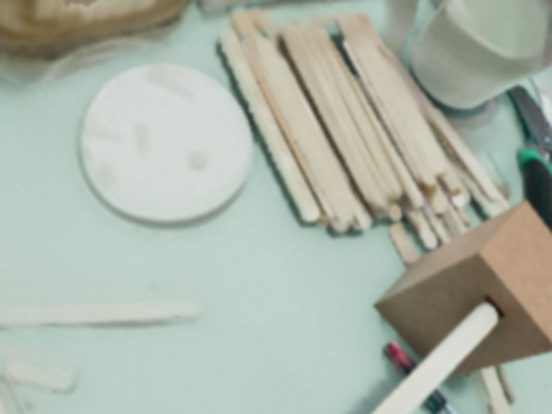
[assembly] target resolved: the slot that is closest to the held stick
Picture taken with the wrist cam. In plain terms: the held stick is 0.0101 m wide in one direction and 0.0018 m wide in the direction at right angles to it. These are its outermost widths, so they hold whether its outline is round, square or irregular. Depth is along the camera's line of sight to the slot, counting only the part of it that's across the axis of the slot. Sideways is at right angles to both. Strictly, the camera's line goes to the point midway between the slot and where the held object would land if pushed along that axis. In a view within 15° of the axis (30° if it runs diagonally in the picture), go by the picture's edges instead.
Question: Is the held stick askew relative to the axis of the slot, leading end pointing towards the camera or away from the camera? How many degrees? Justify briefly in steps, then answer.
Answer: If it were straight, the held stick would be seen about 54° from end-on
It's seen about 53° from end-on
Its back end leans 54 - 53 = 1° towards the camera, so its leading end points away from the camera
=> 1° away
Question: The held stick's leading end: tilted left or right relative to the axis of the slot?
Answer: right
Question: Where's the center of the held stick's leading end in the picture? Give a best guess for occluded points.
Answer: (493, 308)
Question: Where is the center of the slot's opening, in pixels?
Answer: (494, 306)
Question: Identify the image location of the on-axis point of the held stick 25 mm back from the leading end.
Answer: (456, 346)
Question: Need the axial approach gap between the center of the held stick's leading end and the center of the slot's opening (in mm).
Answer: 1.1
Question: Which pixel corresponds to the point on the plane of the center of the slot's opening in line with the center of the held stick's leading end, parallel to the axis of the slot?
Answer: (494, 307)
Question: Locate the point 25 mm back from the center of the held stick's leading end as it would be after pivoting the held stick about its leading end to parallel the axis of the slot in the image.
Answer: (460, 351)
